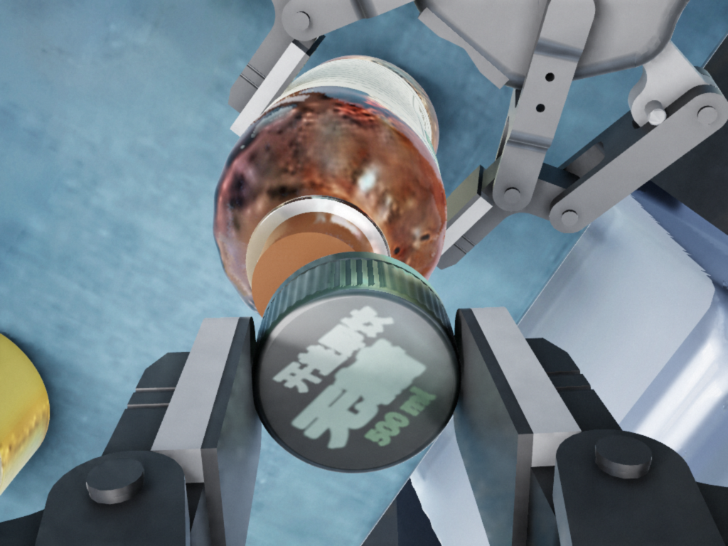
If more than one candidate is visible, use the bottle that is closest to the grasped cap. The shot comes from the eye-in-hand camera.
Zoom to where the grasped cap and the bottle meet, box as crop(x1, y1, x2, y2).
crop(110, 120, 530, 540)
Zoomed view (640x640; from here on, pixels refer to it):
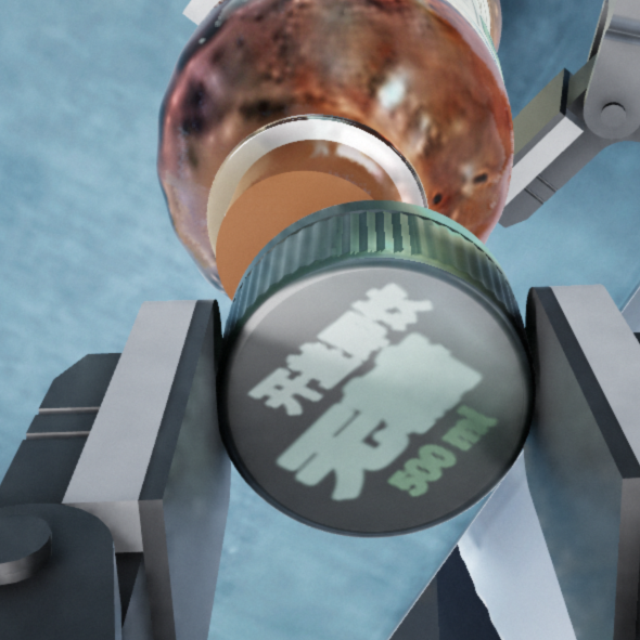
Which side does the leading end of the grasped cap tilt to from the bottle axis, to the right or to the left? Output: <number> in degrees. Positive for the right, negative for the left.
-4
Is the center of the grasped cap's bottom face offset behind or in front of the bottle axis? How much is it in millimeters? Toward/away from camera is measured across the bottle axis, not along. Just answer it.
In front, 6.9 mm
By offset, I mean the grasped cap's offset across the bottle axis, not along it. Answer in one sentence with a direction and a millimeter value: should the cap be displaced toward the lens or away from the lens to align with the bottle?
It should be displaced 6.9 mm away from the lens.
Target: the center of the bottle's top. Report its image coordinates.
[307, 258]
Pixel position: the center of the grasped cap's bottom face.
[373, 336]
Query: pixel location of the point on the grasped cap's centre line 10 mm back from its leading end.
[378, 379]
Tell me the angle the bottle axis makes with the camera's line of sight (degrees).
23°
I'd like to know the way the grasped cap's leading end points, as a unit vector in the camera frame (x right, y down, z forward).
[-0.05, -0.34, 0.94]
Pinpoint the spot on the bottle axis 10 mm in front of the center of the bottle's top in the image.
[301, 287]
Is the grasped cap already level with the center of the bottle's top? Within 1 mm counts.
No
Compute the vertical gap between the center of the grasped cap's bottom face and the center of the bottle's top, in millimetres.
35.7 mm
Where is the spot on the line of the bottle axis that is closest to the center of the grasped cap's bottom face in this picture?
[282, 383]
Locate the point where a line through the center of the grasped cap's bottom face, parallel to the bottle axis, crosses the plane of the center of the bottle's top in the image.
[380, 219]
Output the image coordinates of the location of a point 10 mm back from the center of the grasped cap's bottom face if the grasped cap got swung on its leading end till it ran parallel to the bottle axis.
[371, 381]
